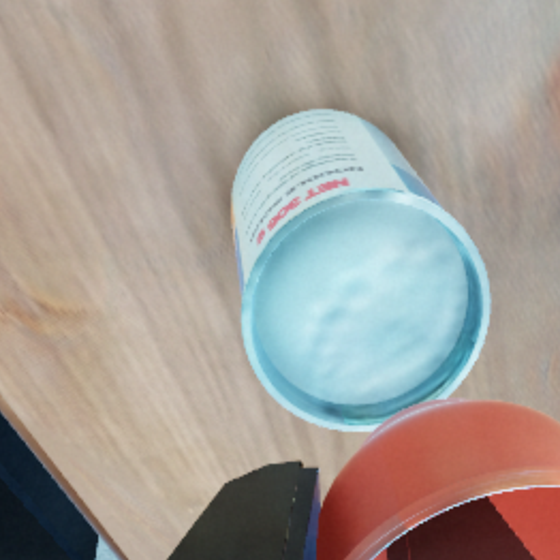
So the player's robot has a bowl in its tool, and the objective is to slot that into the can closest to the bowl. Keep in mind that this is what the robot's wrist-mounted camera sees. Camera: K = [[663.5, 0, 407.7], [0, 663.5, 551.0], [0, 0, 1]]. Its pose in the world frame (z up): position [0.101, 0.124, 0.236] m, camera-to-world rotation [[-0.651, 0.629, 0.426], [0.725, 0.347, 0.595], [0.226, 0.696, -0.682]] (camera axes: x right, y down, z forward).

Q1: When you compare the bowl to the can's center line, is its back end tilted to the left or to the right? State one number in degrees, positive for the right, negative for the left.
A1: 0
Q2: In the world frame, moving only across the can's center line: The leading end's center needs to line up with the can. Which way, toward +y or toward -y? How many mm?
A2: +y, 10.8 mm
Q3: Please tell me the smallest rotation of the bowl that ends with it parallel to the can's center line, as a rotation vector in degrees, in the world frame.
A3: [0, 1, 0]
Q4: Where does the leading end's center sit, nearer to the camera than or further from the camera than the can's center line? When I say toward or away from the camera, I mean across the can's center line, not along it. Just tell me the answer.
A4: nearer
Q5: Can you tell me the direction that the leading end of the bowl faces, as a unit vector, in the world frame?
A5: [0.01, 0.00, -1.00]
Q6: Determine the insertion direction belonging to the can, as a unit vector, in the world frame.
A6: [0.00, 0.00, -1.00]
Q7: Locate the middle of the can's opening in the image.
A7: [370, 327]
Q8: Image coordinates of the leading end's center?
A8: [433, 470]
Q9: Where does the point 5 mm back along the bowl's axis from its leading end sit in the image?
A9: [441, 489]
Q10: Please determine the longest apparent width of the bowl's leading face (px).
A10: 176 px
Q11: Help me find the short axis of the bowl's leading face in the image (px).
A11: 133 px
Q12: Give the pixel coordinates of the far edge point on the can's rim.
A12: [407, 416]
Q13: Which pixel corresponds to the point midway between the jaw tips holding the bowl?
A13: [347, 523]
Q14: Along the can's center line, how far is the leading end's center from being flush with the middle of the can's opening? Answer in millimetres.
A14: 74.9 mm
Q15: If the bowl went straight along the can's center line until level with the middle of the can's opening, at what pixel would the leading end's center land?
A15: [354, 279]
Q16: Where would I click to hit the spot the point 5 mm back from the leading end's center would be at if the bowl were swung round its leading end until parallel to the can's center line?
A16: [441, 489]
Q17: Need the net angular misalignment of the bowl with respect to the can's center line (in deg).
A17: 1 degree
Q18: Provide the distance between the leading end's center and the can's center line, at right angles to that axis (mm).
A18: 13.0 mm
